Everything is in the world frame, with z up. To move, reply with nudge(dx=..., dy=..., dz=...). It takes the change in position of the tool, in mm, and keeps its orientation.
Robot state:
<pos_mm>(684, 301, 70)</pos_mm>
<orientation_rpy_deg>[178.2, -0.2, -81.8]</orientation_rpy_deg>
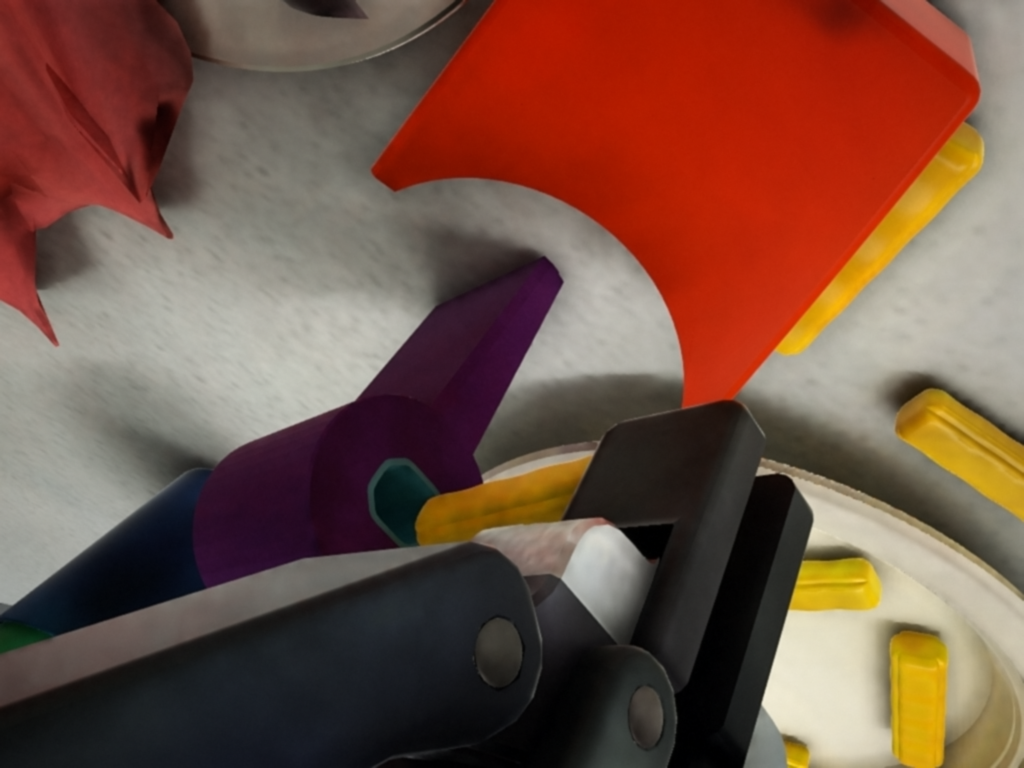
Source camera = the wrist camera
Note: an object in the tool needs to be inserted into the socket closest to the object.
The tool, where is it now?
(684, 301, 70)
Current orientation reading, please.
[178.2, -0.2, -81.8]
